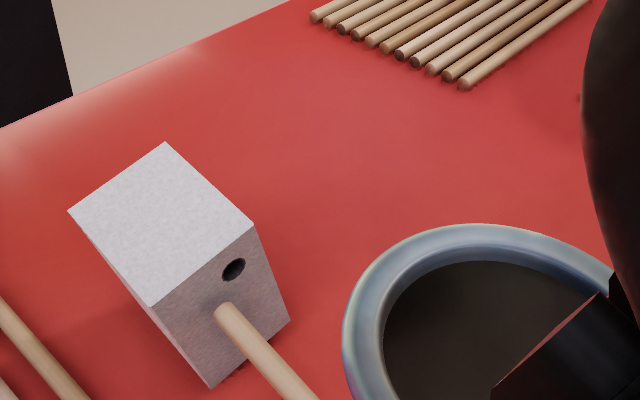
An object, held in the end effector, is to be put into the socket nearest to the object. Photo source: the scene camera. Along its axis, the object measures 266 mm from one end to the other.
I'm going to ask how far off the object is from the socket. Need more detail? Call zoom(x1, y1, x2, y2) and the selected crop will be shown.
zoom(150, 230, 320, 400)
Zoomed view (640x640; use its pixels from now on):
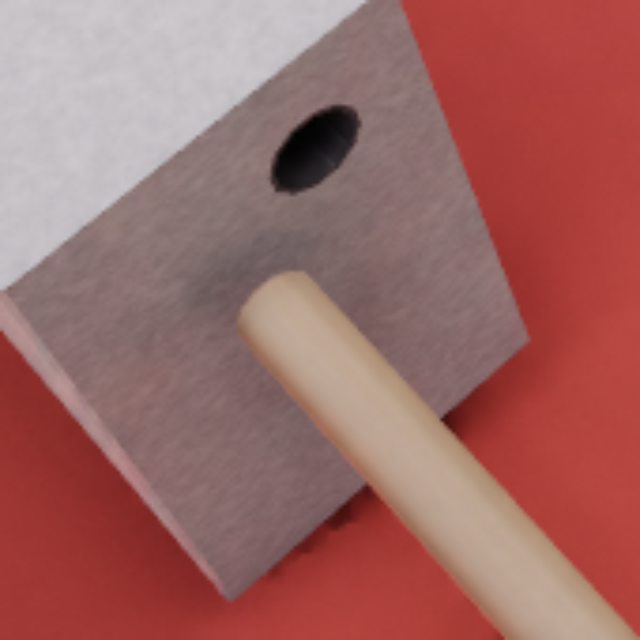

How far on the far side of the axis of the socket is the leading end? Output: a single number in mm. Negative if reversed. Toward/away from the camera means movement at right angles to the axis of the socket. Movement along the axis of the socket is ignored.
4.4

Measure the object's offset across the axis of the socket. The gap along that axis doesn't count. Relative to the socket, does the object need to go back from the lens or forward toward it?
Forward toward the lens, 4.4 mm.

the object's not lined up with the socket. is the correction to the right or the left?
to the right

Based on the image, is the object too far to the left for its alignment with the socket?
Yes

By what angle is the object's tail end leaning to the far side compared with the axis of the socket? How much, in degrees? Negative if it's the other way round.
3

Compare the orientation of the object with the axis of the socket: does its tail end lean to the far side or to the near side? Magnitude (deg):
far side, 3°

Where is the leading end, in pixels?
(269,301)

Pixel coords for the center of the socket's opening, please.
(315,149)

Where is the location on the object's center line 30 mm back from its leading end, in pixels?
(529,590)

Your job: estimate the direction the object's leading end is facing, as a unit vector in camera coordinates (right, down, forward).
[-0.67, -0.59, 0.46]

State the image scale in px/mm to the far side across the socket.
7.1

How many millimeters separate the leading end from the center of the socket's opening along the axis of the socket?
4.1 mm

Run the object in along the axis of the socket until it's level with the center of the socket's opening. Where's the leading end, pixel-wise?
(237,266)

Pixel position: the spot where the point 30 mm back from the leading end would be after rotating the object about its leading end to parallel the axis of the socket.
(527,578)
